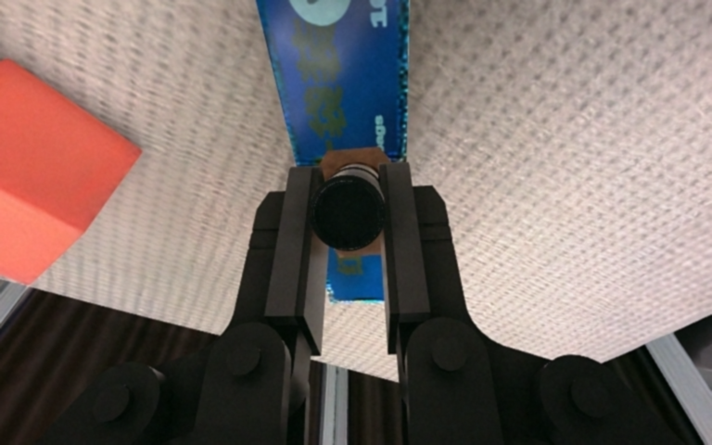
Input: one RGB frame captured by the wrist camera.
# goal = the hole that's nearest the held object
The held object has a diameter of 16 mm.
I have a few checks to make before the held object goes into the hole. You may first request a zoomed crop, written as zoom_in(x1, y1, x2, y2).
zoom_in(220, 10, 540, 330)
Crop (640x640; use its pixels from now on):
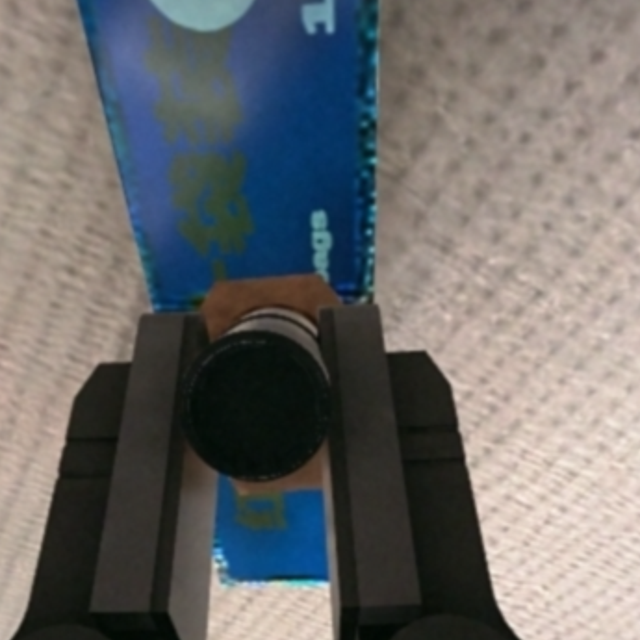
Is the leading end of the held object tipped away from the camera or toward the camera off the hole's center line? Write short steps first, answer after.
Leading end at [274, 362]
30 mm back along its center line: [263, 388]
If it were straight, that would be at [263, 266]
The difference has a component of 110.3 px toward the camera
At about 8.5 px/mm, that's 110.3 / 8.5 = 13.0 mm
Its back end leans asin(13.0 / 30) = 26° that way, so its leading end points away from the camera
Answer: Away
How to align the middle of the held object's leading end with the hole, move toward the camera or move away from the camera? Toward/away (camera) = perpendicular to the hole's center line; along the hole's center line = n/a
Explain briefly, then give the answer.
Leading end at [274, 362], hole at [273, 361]
Gap along the axis ≈ 5.0 mm
Pushed straight in, it lands at [275, 374]
Its miss has a component of 12.5 px toward the camera
Scale that way ≈ 6.06 px/mm
Offset = 12.5 / 6.06 = 2.1 mm
Answer: Away
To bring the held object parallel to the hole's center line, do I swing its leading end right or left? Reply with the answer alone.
Left
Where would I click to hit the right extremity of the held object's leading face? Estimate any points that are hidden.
[327, 356]
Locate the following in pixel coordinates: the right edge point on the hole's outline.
[336, 354]
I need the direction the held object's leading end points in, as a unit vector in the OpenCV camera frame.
[0.04, -0.17, 0.98]
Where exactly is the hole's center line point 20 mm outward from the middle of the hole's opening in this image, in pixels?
[266, 307]
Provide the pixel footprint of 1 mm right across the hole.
6.4
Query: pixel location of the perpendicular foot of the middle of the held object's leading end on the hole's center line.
[271, 350]
